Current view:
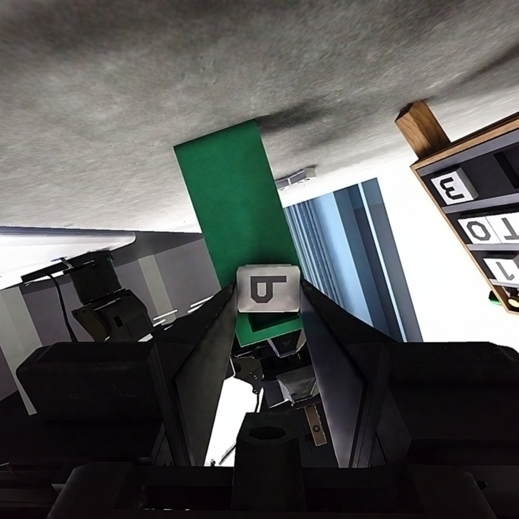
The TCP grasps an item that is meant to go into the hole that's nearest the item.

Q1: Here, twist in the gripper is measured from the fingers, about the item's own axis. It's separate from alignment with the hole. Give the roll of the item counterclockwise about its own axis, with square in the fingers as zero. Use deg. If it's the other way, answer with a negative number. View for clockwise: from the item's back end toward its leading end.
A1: 0

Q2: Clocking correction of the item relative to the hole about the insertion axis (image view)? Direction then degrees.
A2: CCW 17 deg

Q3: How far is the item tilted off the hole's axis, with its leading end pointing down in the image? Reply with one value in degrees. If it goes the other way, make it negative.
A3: 0

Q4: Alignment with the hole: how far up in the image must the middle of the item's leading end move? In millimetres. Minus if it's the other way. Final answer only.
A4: -10.4

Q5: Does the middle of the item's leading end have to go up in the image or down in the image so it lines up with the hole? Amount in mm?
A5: 10.4 mm down

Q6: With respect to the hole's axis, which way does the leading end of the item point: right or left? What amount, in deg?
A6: 1° right

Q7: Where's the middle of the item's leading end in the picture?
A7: (268, 285)

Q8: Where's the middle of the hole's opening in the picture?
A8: (268, 303)

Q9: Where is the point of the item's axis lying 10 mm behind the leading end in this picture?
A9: (268, 289)

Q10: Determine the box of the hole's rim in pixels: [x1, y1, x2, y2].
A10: [238, 273, 299, 332]

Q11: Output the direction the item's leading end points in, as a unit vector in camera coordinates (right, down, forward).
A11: [0.03, -0.09, 1.00]

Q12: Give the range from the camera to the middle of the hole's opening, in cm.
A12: 15.0 cm

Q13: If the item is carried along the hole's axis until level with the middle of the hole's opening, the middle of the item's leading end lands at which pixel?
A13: (268, 284)
